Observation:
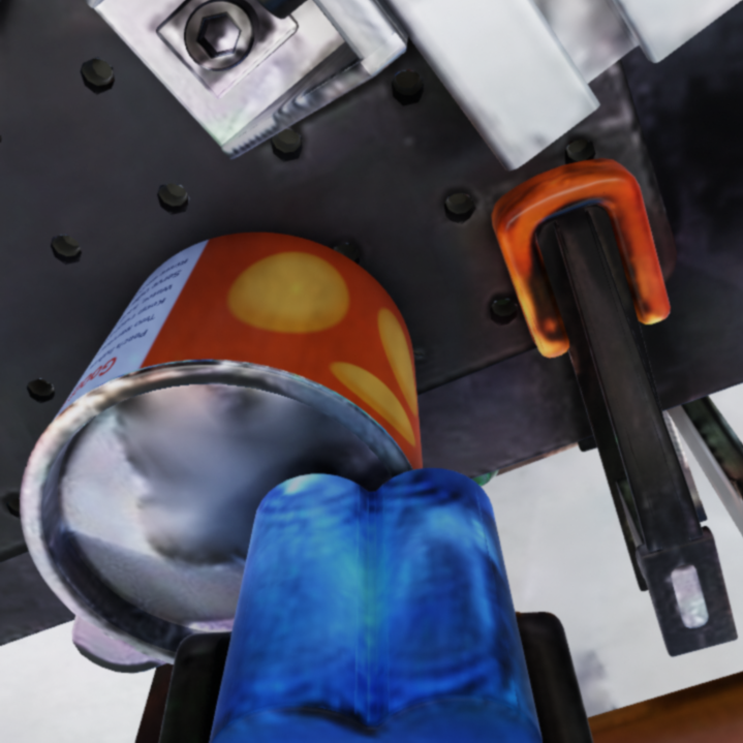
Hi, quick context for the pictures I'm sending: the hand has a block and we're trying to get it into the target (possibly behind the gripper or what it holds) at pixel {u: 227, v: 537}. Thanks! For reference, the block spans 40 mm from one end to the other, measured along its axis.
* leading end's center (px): (377, 562)
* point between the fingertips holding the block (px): (375, 654)
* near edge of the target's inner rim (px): (233, 385)
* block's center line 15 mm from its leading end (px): (378, 637)
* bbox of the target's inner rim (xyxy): [41, 385, 406, 658]
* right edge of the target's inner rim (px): (405, 551)
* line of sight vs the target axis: 44 degrees
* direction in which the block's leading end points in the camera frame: [-0.03, -0.46, 0.89]
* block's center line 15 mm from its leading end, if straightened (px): (378, 639)
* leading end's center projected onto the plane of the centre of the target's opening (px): (377, 549)

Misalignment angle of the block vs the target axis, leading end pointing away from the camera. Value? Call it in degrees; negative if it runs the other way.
1
